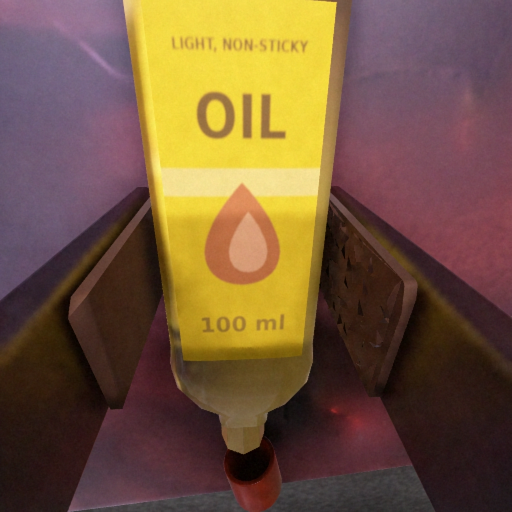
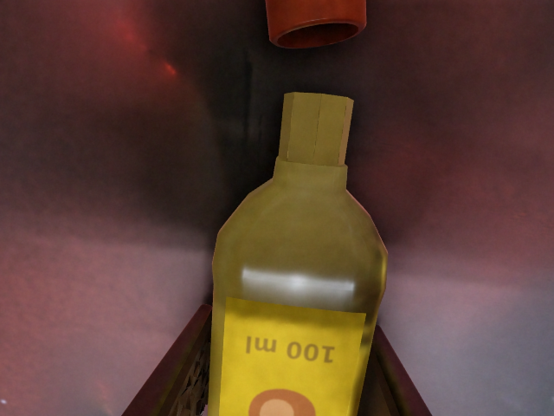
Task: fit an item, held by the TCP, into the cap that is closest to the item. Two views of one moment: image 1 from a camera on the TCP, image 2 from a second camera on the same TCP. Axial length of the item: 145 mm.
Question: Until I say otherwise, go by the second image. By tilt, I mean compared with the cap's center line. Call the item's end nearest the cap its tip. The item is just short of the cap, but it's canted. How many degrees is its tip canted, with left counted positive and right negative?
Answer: -12°

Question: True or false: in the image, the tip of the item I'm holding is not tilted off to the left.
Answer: True

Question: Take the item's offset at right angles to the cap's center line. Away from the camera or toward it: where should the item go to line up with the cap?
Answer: Toward it
